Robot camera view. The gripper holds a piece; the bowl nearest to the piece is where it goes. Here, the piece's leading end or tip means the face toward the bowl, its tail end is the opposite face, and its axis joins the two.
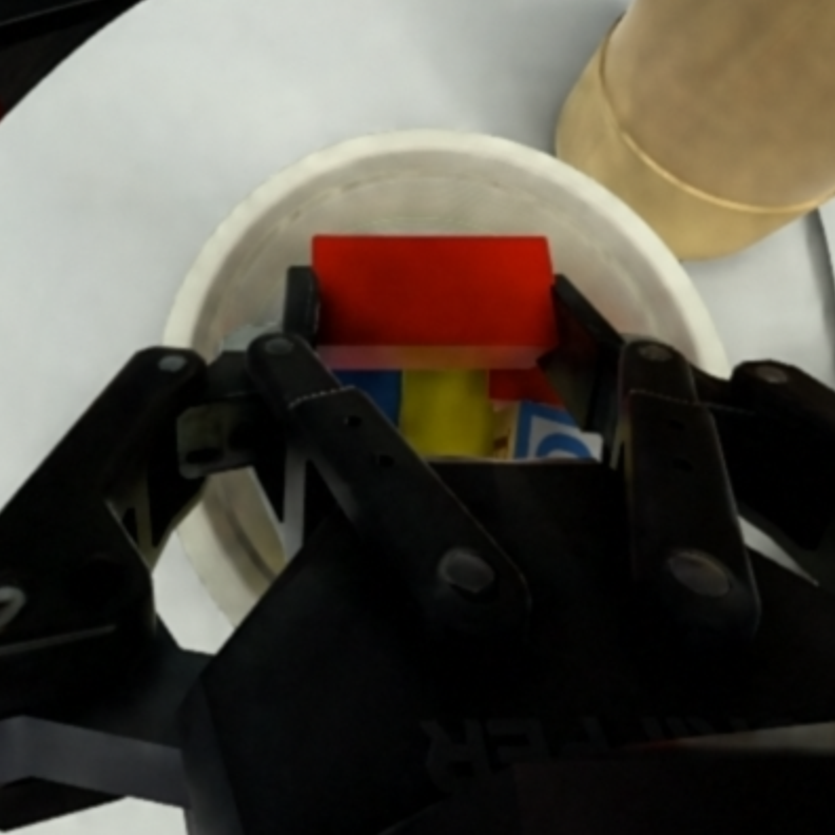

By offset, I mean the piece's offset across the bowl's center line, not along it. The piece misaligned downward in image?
No

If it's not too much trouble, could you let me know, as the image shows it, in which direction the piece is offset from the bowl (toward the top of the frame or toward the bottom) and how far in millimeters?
Toward the top of the frame, 15.4 mm

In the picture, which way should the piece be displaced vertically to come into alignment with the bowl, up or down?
Down

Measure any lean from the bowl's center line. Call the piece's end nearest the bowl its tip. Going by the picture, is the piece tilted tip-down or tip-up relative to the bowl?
tip-down

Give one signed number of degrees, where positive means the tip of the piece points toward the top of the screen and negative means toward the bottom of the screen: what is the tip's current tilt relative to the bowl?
-1.9

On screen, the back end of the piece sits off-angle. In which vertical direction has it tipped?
Up

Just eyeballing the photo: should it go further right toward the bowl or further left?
It should go further right.

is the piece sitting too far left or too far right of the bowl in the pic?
too far left
